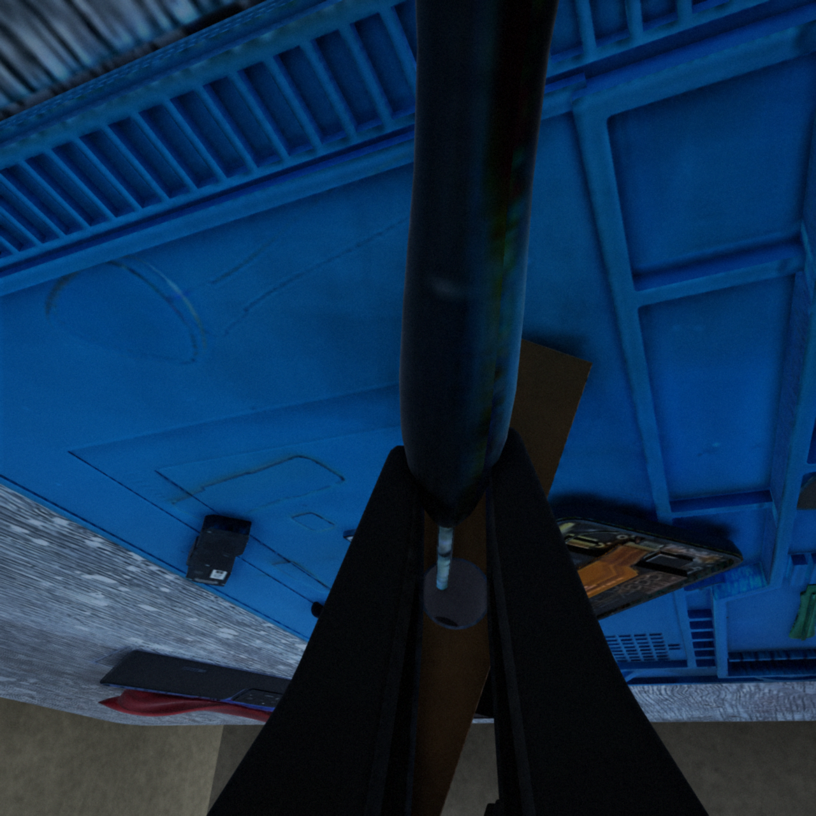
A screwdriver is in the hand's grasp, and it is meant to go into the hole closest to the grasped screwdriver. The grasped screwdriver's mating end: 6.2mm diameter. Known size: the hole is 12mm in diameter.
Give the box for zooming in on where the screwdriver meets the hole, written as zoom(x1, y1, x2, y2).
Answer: zoom(360, 510, 500, 650)
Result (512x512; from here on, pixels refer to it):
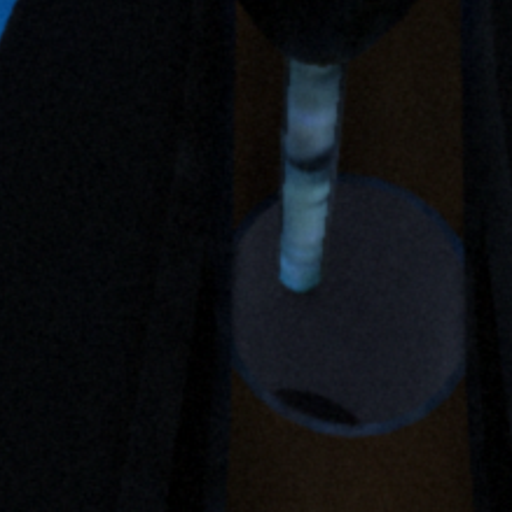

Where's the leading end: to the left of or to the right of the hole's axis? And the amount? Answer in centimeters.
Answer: left, 0.25 cm

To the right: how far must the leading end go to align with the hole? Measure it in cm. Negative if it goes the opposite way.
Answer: 0.25

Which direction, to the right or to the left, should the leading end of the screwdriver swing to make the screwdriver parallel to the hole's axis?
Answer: left

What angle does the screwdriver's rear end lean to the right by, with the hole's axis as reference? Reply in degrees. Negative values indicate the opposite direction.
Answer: -3

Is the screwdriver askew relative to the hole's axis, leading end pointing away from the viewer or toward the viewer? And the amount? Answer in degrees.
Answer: away, 2°

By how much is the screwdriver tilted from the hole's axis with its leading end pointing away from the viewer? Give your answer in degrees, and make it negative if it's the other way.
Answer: 2
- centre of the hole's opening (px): (348, 300)
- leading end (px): (299, 285)
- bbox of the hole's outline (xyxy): [225, 182, 470, 425]
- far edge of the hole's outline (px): (378, 188)
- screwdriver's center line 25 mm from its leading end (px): (314, 95)
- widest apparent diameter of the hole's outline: 251 px
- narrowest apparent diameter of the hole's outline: 236 px
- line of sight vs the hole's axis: 19°
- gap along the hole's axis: 0.09 cm
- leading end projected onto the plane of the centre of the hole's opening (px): (298, 291)
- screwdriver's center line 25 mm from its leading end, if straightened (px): (348, 85)
